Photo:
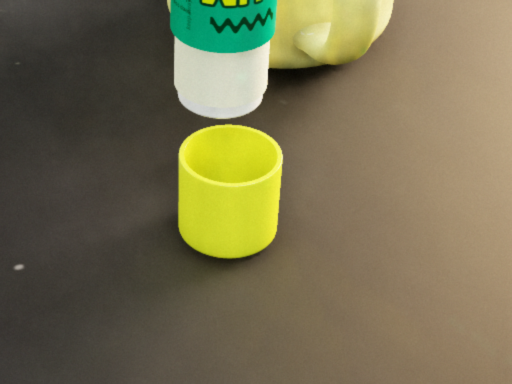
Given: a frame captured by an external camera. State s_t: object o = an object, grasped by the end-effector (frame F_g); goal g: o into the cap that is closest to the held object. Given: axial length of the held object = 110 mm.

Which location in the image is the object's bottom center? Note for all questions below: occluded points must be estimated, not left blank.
[220, 96]
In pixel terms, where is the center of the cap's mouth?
[230, 154]
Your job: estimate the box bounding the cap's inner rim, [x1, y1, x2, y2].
[184, 127, 277, 182]
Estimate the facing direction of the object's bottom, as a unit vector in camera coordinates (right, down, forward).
[-0.05, 0.80, 0.60]
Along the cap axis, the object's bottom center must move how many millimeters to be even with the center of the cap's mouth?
15 mm
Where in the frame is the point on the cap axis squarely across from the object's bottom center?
[232, 111]
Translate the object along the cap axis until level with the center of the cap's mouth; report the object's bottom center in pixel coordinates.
[218, 138]
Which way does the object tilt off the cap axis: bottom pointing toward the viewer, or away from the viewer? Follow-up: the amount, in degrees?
Toward, 1°
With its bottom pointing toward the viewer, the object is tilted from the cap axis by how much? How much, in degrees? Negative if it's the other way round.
1
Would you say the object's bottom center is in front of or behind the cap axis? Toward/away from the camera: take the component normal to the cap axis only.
Behind
